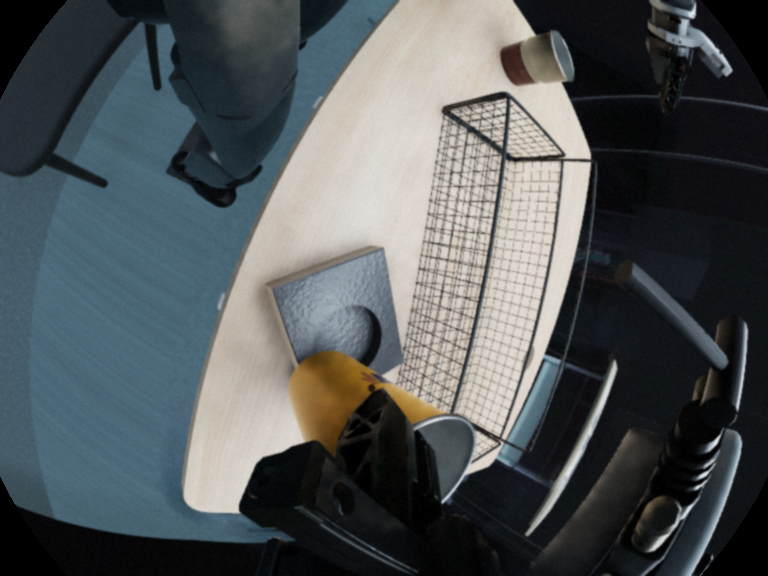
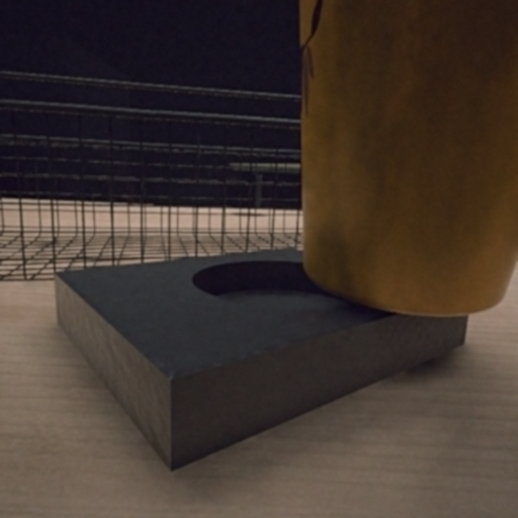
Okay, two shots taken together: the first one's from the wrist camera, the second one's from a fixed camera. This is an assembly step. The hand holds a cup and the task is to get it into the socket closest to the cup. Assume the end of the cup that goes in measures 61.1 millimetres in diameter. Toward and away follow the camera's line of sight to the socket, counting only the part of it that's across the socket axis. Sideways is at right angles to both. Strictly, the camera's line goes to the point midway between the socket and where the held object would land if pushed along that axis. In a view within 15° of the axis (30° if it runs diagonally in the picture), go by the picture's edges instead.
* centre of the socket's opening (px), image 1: (349, 343)
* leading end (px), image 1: (324, 385)
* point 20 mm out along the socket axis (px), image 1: (363, 353)
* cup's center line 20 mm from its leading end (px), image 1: (335, 398)
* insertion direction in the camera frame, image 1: [-0.60, -0.20, 0.78]
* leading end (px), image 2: (396, 280)
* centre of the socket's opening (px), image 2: (282, 279)
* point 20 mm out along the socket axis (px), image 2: (285, 221)
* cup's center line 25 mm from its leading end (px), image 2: (408, 201)
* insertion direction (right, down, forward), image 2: [-0.04, 0.98, 0.20]
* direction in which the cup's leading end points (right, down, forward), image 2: [-0.05, 0.96, 0.28]
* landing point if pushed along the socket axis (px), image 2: (395, 292)
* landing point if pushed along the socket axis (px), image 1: (322, 382)

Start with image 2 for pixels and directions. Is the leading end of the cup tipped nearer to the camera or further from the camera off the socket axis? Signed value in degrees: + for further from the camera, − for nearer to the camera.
4.3

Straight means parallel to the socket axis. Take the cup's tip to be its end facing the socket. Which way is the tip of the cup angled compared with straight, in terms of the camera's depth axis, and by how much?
Away from the camera, 4.3°

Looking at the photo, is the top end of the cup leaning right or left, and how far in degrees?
Right, 1.9°

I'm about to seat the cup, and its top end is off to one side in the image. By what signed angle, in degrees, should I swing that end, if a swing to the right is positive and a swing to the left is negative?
-1.9°

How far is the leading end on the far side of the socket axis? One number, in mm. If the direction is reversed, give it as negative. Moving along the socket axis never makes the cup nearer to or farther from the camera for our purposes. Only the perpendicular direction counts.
-4.3

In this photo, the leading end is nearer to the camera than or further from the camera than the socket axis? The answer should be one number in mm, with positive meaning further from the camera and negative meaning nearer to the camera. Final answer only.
-4.3

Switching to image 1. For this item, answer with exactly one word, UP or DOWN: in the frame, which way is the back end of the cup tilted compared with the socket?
DOWN
